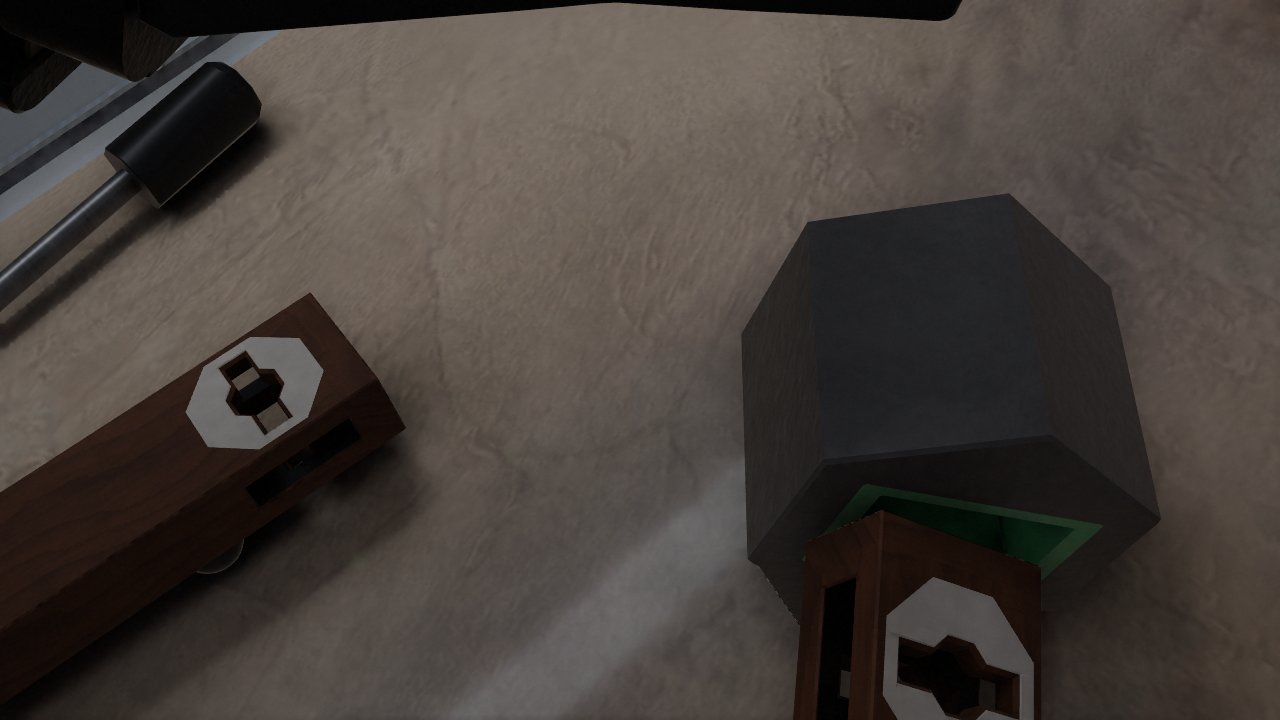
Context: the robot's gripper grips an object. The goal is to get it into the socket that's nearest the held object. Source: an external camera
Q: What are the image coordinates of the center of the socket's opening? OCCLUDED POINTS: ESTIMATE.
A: (948, 543)

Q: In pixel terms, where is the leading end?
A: (923, 553)

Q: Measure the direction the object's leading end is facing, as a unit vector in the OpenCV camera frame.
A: [0.13, -0.88, 0.46]

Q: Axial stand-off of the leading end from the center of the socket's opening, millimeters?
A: 4.0 mm

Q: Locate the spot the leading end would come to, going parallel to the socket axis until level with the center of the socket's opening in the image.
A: (920, 526)

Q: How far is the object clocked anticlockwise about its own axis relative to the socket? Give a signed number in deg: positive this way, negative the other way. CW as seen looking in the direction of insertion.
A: -14

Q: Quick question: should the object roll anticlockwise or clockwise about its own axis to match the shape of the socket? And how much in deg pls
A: 14° anticlockwise

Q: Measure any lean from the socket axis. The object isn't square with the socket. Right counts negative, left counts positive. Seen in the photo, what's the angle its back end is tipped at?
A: 8°

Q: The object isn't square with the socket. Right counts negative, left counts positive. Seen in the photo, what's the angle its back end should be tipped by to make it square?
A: -8°

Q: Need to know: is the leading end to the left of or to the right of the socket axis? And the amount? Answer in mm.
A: 3.4 mm left

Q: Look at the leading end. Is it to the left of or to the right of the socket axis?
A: left

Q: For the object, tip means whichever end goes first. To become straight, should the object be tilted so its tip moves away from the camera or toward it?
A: It should be tilted so its tip moves away from the camera.

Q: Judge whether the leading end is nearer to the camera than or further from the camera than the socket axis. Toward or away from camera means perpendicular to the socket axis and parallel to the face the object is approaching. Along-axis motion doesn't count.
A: nearer

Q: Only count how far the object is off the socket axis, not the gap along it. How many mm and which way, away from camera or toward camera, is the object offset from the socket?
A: 5.5 mm toward the camera.

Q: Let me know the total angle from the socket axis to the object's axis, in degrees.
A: 10
